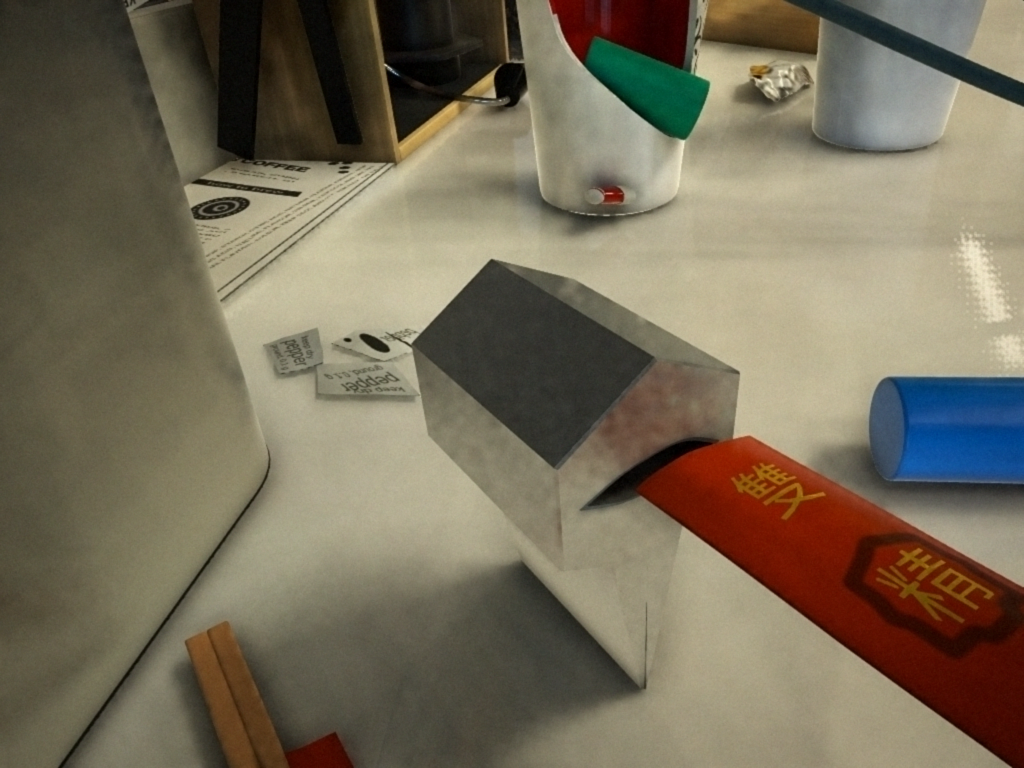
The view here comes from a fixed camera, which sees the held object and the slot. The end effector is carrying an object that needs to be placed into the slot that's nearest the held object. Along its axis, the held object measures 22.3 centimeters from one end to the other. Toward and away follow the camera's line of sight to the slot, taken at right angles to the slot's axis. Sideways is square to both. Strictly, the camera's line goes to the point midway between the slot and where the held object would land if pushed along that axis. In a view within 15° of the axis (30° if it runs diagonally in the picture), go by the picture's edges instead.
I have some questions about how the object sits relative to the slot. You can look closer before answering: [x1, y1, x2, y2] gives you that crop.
[440, 278, 930, 768]
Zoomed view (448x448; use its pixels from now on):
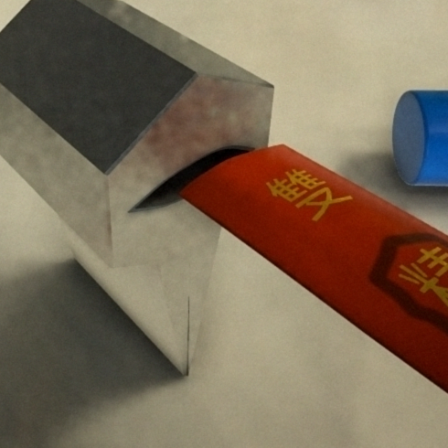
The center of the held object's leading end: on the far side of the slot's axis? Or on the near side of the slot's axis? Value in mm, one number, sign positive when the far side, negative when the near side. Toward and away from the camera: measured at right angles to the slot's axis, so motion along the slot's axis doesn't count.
+4.0
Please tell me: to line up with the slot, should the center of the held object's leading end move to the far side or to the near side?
near side
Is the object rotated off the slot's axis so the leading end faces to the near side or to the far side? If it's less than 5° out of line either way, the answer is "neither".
neither
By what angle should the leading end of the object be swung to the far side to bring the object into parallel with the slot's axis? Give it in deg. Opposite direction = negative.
-3
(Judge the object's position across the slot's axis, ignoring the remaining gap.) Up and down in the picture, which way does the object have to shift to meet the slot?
Down
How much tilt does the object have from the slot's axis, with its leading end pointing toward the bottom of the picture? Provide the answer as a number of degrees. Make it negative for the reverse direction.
+2
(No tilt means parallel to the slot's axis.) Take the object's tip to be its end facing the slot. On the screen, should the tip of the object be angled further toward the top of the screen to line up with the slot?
Yes
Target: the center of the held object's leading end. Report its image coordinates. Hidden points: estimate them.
(230, 166)
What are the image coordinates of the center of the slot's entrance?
(195, 177)
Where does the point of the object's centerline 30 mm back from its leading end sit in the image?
(365, 252)
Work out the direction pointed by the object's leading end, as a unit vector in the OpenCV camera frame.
[-0.54, -0.38, 0.75]
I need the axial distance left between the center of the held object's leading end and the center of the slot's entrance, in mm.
2.3 mm
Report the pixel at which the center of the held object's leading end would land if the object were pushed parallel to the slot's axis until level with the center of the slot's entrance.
(221, 160)
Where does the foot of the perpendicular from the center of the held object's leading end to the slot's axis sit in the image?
(203, 183)
